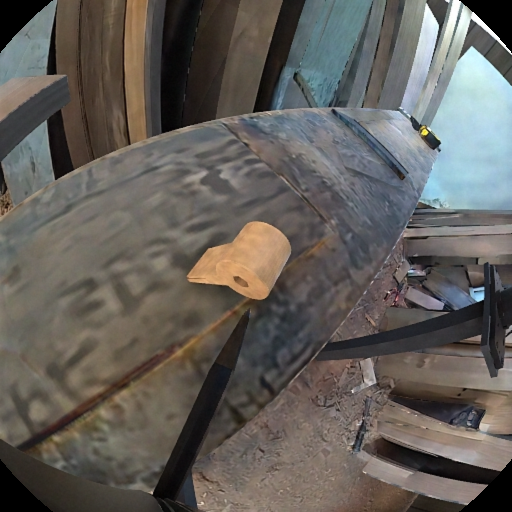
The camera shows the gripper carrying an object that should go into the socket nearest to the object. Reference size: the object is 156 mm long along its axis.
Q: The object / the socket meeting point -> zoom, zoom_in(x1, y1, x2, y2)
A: zoom_in(170, 250, 310, 390)
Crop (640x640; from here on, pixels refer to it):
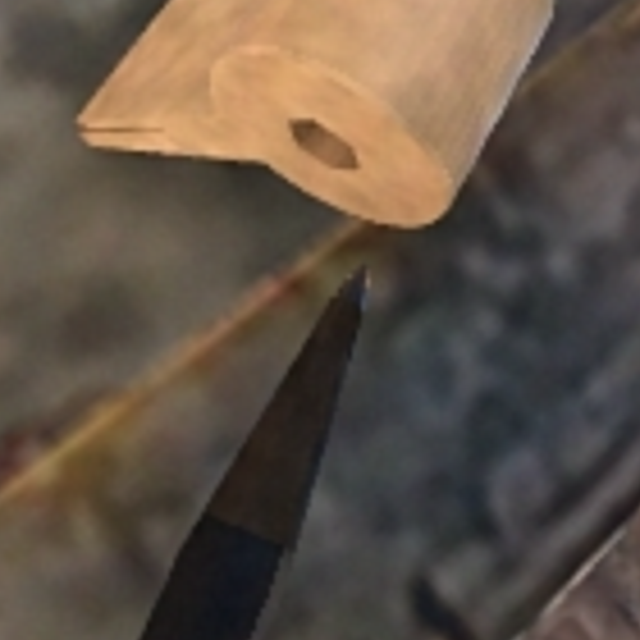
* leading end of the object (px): (364, 266)
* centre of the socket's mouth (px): (323, 145)
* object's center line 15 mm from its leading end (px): (279, 463)
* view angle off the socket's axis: 66.4 degrees
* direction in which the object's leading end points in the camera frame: [0.36, -0.80, 0.48]
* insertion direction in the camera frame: [0.46, -0.72, 0.52]
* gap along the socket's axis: 6.5 mm
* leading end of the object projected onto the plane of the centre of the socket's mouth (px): (406, 192)
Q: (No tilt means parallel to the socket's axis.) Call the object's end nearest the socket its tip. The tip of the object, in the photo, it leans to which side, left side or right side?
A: left
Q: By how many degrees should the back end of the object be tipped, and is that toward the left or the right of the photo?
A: 7.2°, toward the left.
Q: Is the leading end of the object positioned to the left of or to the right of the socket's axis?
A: right
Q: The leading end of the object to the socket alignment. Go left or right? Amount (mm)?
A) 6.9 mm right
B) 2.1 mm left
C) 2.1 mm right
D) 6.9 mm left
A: D
